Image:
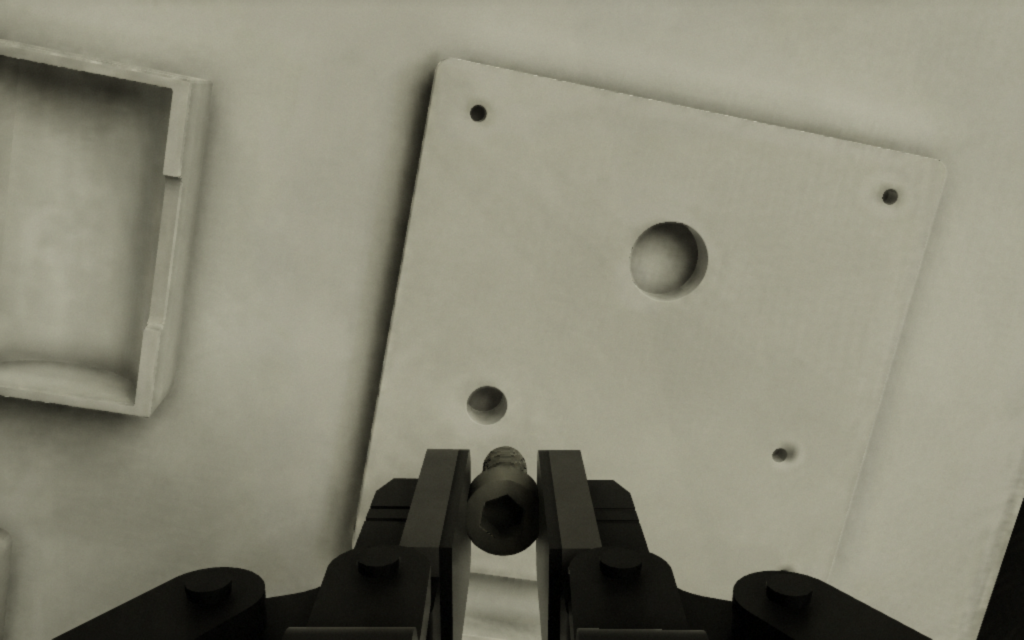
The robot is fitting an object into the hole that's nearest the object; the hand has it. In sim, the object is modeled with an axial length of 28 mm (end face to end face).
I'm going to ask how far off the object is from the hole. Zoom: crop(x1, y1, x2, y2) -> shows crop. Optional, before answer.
crop(370, 370, 600, 600)
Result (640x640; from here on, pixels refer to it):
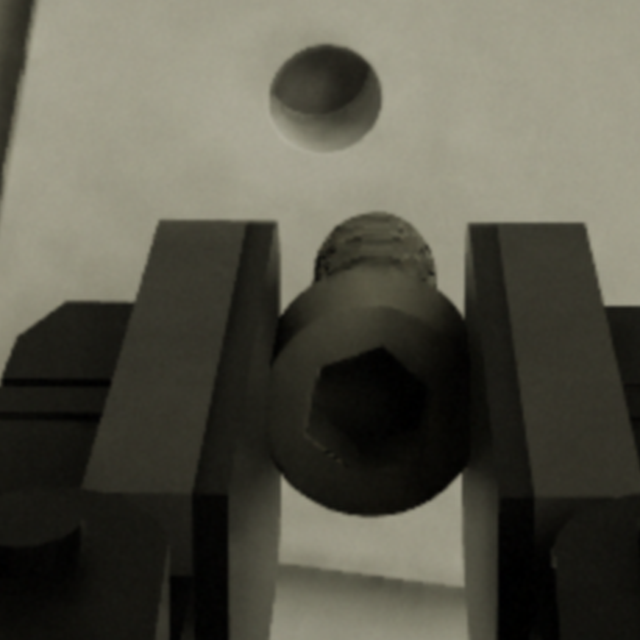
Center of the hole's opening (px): (325, 100)
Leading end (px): (375, 271)
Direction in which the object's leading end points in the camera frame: [0.00, -0.13, 0.99]
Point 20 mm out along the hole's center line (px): (347, 190)
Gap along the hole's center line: 34 mm
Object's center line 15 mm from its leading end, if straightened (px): (399, 365)
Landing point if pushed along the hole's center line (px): (333, 103)
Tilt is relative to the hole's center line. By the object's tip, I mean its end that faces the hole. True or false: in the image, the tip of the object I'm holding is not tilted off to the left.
True
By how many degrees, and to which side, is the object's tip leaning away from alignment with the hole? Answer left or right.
5 degrees, right
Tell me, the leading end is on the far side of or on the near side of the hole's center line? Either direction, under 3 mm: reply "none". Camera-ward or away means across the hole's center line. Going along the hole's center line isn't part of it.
none
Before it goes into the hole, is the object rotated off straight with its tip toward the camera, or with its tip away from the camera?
It's rotated with its tip away from the camera.
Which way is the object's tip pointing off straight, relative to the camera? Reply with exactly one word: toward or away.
away
